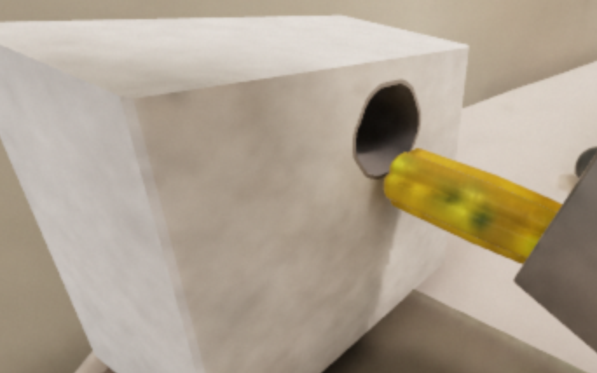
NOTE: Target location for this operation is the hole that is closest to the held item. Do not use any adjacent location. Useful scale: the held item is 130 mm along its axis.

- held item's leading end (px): (401, 176)
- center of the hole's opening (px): (390, 132)
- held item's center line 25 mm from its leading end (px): (509, 222)
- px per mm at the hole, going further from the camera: 3.2
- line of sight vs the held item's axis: 50 degrees
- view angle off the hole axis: 55 degrees
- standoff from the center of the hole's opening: 2.5 mm
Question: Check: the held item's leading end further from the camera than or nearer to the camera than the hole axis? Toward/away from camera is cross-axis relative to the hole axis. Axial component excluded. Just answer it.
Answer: further
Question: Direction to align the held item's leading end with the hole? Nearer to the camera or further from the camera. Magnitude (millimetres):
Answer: nearer, 5.0 mm
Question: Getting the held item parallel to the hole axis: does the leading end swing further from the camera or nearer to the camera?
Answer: nearer
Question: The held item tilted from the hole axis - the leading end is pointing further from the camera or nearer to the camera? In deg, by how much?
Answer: further, 8 degrees
